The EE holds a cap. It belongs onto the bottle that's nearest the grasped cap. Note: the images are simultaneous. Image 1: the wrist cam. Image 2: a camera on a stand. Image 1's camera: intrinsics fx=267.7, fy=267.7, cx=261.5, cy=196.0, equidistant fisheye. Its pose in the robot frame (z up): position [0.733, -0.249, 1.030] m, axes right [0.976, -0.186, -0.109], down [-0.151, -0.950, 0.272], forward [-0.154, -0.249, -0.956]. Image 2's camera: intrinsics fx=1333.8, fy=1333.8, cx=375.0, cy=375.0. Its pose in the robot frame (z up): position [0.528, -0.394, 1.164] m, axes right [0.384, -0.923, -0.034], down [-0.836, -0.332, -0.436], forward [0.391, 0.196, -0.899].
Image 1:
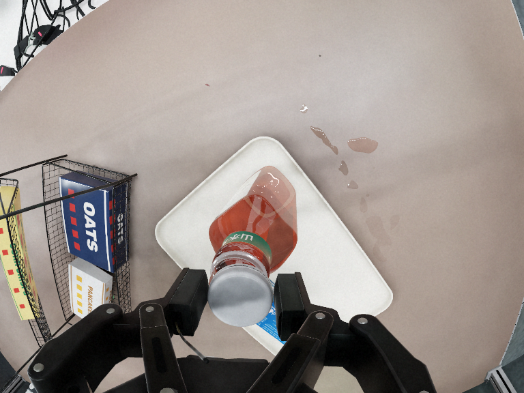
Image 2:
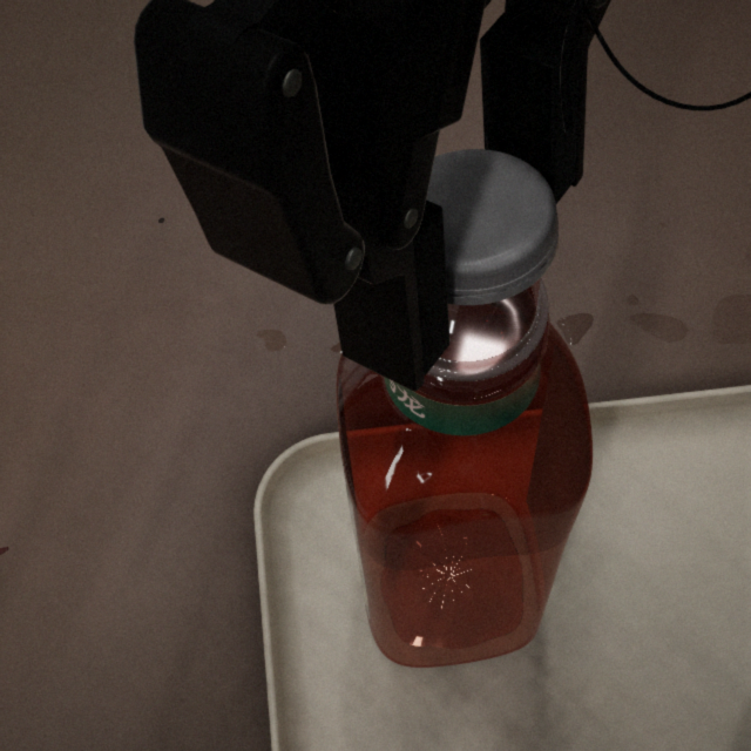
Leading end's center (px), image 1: [241, 292]
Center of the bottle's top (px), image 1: [234, 288]
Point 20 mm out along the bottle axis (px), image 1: [228, 307]
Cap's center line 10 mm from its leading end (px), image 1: [239, 300]
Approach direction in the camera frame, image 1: [0.11, -0.27, 0.96]
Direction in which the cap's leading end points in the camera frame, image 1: [0.00, -0.12, 0.99]
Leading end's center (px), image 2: [472, 239]
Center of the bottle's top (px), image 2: [466, 274]
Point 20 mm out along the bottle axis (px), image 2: [468, 230]
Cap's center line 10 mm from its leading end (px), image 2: [470, 210]
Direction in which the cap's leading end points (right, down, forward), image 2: [0.11, 0.59, 0.80]
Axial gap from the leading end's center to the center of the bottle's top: 6.7 mm
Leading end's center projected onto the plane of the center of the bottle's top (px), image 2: [471, 254]
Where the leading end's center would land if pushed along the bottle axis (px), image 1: [242, 286]

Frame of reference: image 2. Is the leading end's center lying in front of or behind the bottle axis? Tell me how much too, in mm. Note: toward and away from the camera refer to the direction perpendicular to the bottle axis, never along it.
Behind, 5.8 mm

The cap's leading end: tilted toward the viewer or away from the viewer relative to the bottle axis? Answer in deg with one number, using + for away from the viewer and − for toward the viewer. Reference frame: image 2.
-10

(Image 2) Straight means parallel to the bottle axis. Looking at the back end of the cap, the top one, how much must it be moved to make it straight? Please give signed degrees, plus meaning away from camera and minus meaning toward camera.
-10°

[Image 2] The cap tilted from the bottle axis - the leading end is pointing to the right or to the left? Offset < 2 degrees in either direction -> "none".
Right

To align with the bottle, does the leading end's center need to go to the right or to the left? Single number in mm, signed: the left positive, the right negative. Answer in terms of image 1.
4.8

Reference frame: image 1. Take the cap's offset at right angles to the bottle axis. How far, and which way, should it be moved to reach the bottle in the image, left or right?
4.8 mm left
